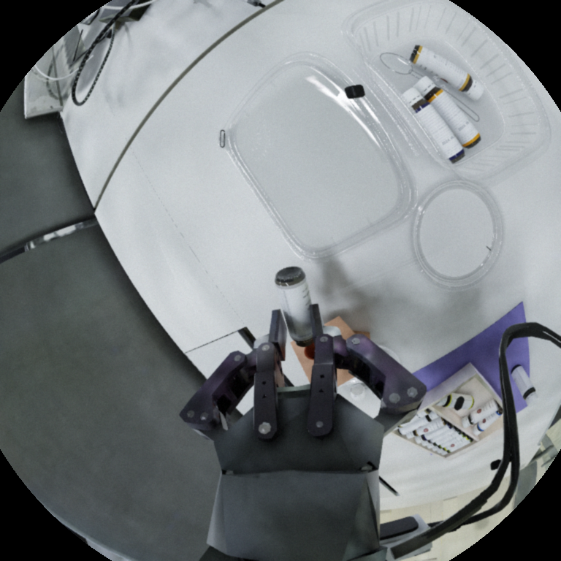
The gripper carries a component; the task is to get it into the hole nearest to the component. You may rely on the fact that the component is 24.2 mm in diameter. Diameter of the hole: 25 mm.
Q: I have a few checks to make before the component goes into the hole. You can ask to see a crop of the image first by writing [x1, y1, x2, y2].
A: [190, 240, 370, 420]
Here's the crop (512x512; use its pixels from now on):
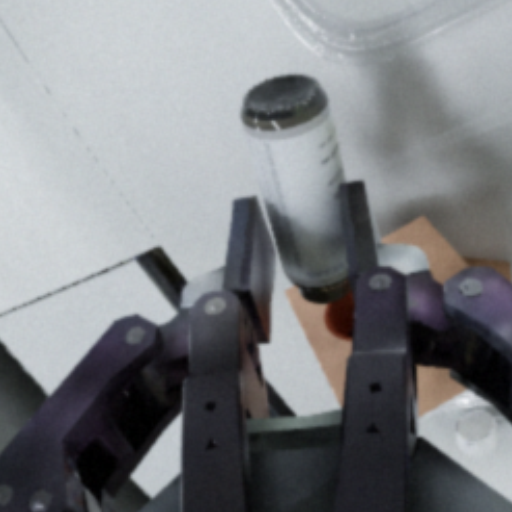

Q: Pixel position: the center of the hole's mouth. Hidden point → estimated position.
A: (361, 308)

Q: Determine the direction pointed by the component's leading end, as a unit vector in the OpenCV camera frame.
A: [0.23, 0.85, 0.48]

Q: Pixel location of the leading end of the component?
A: (326, 283)

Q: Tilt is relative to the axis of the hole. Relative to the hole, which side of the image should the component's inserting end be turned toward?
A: Right

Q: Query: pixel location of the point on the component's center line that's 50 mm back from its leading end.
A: (296, 155)

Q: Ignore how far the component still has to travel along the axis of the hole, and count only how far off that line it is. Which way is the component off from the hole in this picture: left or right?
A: left

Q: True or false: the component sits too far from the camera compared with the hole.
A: False

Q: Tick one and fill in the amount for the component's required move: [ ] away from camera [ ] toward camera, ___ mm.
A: Away from camera, 6.3 mm

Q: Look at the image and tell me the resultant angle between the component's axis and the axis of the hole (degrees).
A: 9°
